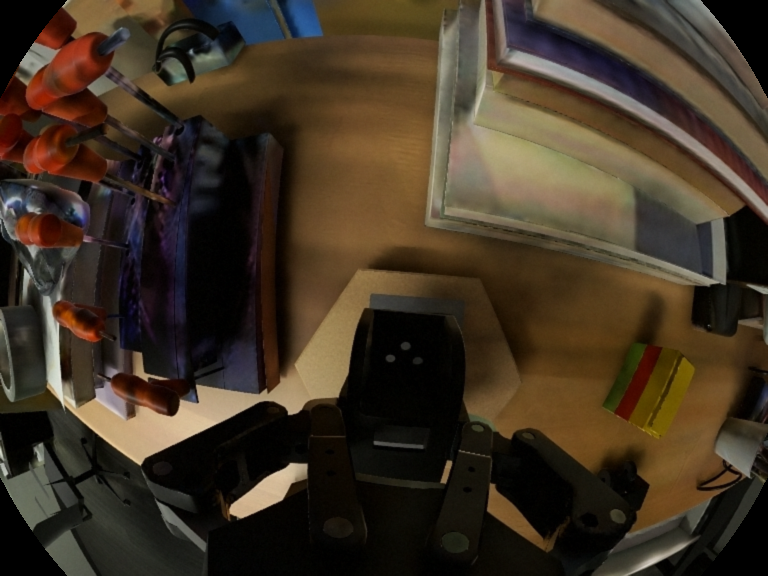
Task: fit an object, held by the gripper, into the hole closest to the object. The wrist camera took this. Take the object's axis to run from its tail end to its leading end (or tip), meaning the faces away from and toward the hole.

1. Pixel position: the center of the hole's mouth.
(410, 378)
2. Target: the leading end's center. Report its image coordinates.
(401, 383)
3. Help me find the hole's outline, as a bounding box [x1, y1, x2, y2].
[367, 308, 455, 439]
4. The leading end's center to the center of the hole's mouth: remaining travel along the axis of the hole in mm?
29.1 mm
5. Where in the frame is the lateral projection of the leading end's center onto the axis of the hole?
(412, 392)
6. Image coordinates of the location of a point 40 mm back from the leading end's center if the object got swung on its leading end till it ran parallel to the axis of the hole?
(400, 412)
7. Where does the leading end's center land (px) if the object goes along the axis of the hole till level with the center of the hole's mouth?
(401, 370)
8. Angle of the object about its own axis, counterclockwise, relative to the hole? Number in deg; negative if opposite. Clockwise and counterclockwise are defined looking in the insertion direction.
-1
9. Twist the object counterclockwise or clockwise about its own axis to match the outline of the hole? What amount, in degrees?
Counterclockwise, 1°
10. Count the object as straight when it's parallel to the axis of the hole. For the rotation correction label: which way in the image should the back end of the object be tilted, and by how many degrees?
Right, 2°
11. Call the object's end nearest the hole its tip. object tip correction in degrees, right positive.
-2
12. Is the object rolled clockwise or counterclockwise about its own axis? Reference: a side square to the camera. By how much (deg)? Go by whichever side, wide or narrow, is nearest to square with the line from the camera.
Clockwise, 4°
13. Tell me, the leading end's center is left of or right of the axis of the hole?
Left
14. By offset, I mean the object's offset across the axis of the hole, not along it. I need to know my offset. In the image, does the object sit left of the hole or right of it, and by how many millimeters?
Left of it, 5.7 mm
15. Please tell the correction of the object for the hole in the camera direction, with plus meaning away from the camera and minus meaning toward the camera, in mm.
+5.5 mm
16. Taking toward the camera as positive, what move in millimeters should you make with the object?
-5.5 mm
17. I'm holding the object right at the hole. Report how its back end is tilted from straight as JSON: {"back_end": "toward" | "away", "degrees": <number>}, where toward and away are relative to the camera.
{"back_end": "away", "degrees": 13}
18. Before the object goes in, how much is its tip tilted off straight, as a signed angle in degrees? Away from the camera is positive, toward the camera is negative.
-13°
